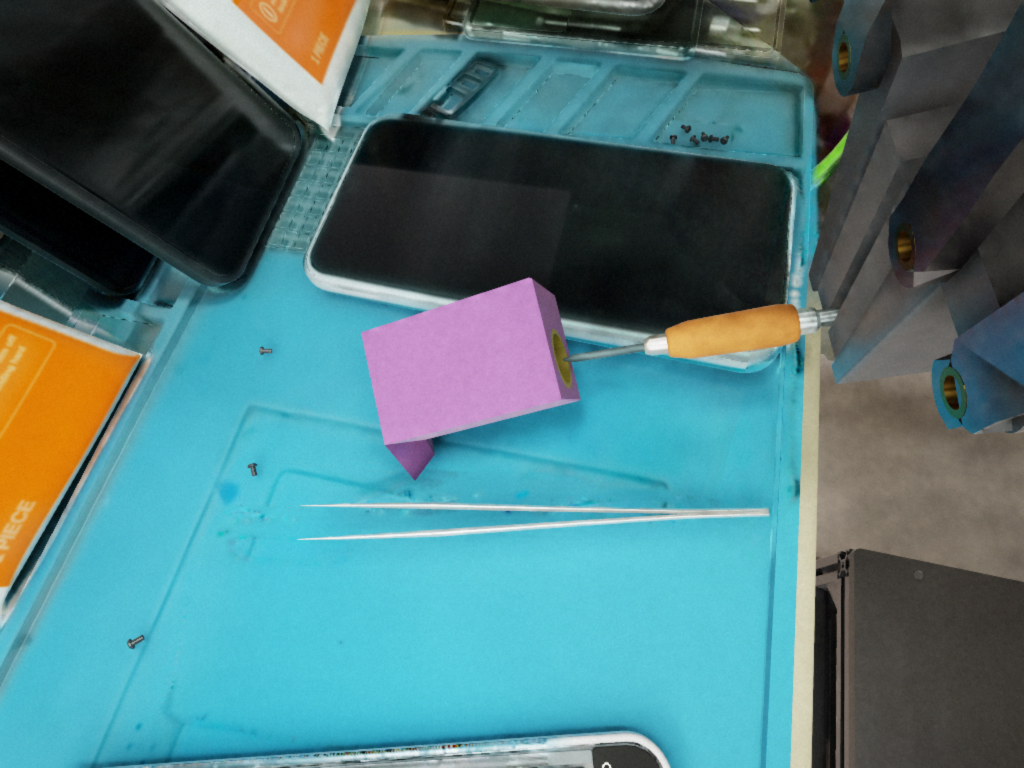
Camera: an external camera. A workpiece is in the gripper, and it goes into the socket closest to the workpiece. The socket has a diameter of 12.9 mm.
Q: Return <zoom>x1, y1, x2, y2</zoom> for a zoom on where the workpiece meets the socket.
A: <zoom>530, 250, 710, 430</zoom>
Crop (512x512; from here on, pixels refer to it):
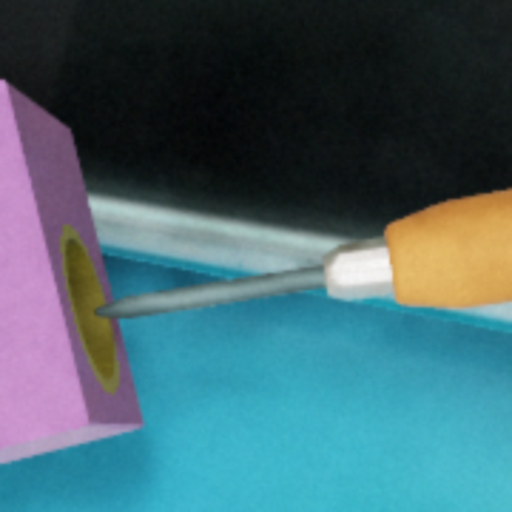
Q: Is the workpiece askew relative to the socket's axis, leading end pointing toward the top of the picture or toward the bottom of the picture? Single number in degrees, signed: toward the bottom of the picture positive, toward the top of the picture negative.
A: -6
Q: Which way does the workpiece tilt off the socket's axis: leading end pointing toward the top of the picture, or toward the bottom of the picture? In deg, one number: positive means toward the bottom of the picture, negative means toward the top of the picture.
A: -6
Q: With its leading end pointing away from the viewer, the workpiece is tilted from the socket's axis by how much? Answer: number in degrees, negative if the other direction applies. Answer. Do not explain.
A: -3
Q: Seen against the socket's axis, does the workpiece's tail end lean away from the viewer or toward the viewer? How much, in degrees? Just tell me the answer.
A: away, 3°
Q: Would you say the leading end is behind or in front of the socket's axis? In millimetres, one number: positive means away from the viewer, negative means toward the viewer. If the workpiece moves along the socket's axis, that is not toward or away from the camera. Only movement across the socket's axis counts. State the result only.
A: -0.1
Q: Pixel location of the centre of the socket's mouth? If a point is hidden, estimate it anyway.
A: (90, 309)
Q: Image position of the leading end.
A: (94, 312)
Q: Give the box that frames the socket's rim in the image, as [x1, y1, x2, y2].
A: [65, 238, 114, 380]
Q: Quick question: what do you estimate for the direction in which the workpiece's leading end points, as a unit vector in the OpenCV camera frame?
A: [-0.96, 0.15, 0.24]
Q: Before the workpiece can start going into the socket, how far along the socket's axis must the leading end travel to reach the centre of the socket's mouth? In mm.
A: 0.3 mm
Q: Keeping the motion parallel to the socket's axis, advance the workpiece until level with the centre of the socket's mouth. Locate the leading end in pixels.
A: (91, 313)
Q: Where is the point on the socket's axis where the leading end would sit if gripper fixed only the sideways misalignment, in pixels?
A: (93, 308)
